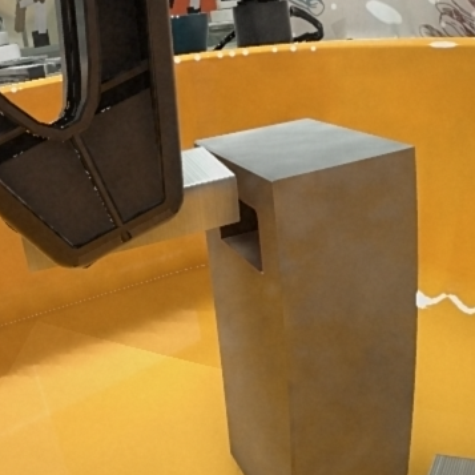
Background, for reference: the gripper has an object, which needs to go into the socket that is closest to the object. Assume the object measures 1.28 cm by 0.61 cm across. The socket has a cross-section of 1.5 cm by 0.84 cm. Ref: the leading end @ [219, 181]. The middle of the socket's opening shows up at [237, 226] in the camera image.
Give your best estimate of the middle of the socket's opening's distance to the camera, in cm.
8.5 cm

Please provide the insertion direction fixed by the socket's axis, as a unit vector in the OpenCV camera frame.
[0.97, -0.19, 0.17]

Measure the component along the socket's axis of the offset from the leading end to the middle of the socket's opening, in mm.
1.2 mm

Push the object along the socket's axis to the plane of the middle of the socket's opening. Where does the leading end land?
[228, 179]

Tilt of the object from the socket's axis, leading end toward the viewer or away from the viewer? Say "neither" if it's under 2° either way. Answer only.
neither

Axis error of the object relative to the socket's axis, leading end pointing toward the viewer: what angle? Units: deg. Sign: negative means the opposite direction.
0.7

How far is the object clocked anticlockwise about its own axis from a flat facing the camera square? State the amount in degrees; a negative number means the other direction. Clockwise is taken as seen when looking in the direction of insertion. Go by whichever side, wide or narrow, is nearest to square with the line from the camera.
-24.9

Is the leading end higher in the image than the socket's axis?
Yes

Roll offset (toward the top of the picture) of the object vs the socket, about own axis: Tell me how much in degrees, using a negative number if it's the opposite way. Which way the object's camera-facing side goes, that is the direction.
-8.3

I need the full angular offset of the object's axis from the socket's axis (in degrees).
1.4°
